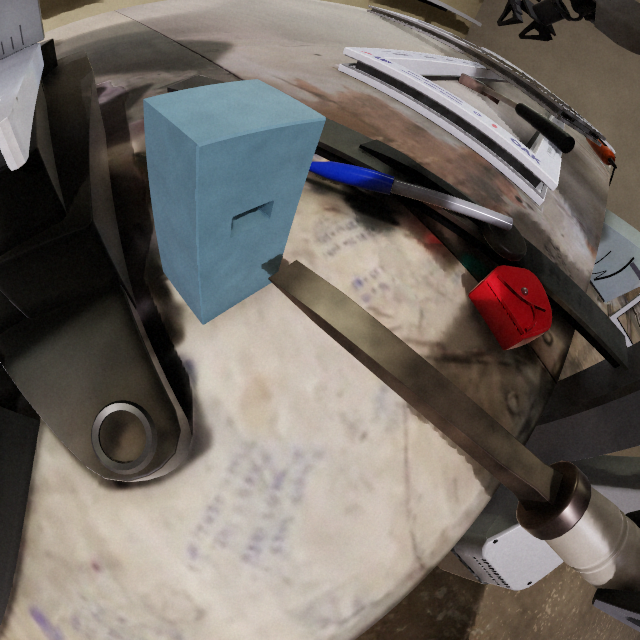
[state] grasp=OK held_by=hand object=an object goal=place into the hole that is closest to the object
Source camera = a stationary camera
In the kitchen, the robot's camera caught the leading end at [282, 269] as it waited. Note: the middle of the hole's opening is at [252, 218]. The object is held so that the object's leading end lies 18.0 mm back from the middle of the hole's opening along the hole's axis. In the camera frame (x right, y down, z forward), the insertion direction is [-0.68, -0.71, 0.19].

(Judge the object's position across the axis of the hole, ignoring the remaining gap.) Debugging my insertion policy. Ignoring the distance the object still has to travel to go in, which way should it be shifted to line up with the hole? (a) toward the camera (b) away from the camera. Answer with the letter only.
b

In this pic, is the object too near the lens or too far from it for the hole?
Too near

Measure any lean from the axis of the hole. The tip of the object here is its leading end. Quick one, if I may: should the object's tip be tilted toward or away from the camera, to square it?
Toward

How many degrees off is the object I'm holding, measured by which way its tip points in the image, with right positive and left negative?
-5.8°

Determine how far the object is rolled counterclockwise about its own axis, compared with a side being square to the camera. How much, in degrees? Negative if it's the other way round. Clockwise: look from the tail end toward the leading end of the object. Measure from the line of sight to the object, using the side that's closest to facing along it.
-36.0

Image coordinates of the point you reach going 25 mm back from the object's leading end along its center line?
[358, 332]

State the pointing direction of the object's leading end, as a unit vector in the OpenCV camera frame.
[-0.73, -0.63, 0.26]

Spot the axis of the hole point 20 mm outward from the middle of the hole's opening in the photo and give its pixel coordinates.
[299, 264]

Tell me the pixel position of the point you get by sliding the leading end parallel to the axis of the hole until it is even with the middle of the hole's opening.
[241, 226]
